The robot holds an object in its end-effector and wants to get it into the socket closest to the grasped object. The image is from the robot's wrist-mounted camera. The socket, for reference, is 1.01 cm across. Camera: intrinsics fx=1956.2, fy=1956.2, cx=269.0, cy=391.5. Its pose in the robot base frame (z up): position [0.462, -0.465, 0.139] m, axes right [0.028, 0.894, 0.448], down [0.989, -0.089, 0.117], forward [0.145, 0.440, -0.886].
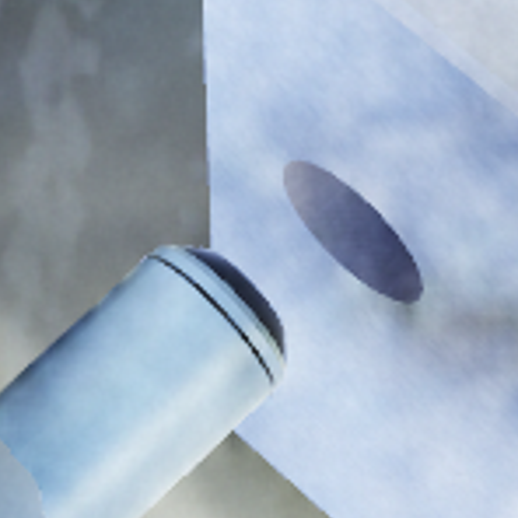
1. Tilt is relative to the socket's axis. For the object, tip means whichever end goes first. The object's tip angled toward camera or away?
toward
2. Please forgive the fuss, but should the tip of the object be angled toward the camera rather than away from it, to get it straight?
No
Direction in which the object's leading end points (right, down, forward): [0.71, -0.67, 0.21]
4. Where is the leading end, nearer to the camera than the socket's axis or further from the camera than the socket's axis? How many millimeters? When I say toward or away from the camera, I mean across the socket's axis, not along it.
Nearer, 4 mm
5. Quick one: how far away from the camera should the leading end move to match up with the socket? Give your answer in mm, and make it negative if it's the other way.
4
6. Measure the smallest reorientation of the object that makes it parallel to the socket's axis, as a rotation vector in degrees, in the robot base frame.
[-2, -2, 0]
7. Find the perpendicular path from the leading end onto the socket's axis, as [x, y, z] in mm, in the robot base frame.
[2.5, 1.9, -3.4]
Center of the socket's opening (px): [351, 232]
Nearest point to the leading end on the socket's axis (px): [255, 327]
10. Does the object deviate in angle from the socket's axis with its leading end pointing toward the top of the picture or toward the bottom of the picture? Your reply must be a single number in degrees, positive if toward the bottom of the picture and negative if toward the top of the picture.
1
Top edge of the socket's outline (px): [285, 164]
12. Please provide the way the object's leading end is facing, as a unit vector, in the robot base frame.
[-0.62, 0.79, 0.06]
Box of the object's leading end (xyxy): [191, 225, 307, 350]
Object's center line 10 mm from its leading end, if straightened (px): [108, 425]
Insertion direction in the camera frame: [0.68, -0.68, 0.25]
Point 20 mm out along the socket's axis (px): [86, 494]
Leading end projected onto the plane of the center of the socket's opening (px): [349, 190]
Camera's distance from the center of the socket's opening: 10.5 cm
